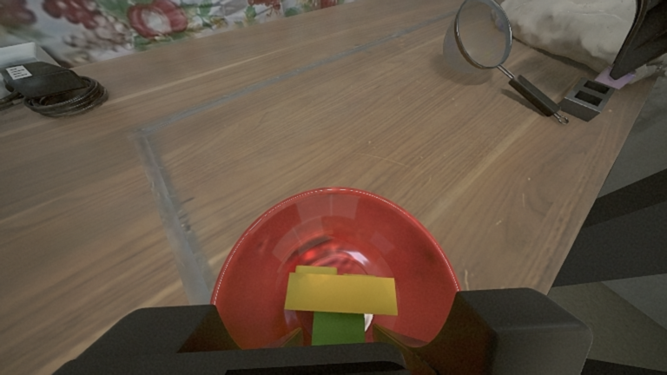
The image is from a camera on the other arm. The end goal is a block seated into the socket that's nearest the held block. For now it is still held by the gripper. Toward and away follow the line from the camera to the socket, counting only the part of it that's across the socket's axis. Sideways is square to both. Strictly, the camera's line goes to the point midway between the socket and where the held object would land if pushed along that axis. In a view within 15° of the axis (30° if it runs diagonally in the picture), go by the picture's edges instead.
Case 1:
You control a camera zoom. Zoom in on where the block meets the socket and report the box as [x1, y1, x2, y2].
[550, 40, 650, 140]
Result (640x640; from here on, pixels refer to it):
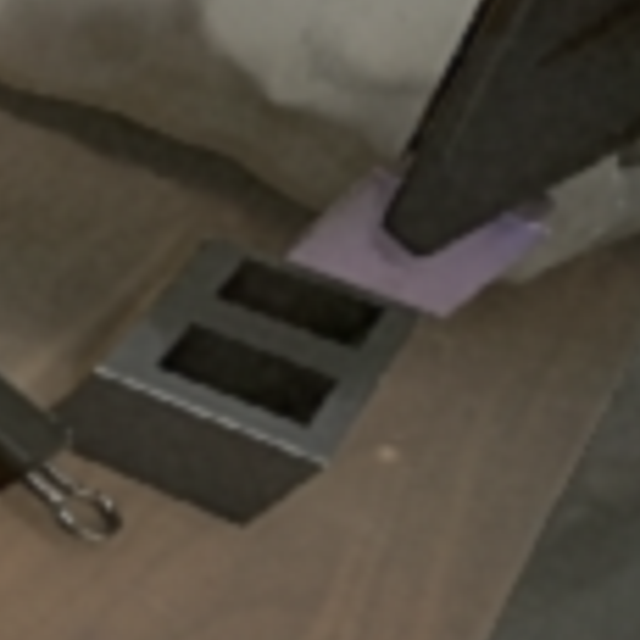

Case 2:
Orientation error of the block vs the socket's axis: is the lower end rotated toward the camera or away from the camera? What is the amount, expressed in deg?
toward, 14°

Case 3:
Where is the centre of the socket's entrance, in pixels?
[247, 372]

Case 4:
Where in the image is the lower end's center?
[358, 282]

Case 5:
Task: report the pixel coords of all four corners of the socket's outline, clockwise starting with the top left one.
[191, 321], [340, 379], [307, 428], [154, 366]

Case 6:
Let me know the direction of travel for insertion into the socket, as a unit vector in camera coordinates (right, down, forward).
[-0.03, 0.55, 0.84]

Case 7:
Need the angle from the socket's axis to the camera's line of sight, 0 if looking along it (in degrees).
71°

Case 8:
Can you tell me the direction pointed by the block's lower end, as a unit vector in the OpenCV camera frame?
[-0.22, 0.65, 0.73]

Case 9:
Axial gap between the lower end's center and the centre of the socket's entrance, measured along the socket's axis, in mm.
23.9 mm

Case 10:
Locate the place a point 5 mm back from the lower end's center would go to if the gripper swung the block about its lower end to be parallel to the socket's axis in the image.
[383, 262]

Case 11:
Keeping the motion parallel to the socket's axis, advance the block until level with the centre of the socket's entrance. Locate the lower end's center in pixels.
[248, 373]
